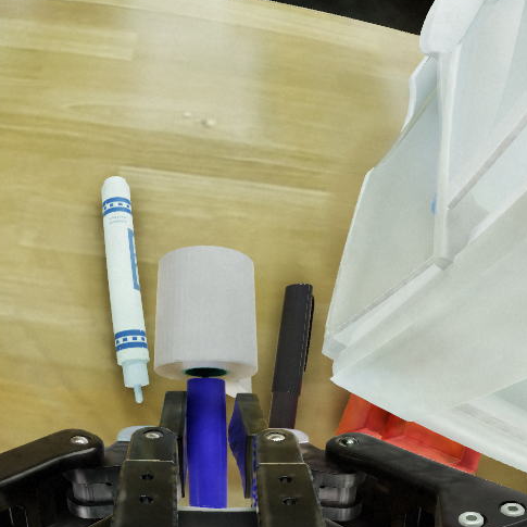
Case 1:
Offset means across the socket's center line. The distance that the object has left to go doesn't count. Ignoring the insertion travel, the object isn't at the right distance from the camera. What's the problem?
It's too far from the camera.
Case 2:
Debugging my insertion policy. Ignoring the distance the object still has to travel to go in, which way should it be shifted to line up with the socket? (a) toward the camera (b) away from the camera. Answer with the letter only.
a
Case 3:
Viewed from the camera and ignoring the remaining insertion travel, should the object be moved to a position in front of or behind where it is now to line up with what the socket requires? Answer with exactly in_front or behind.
in_front
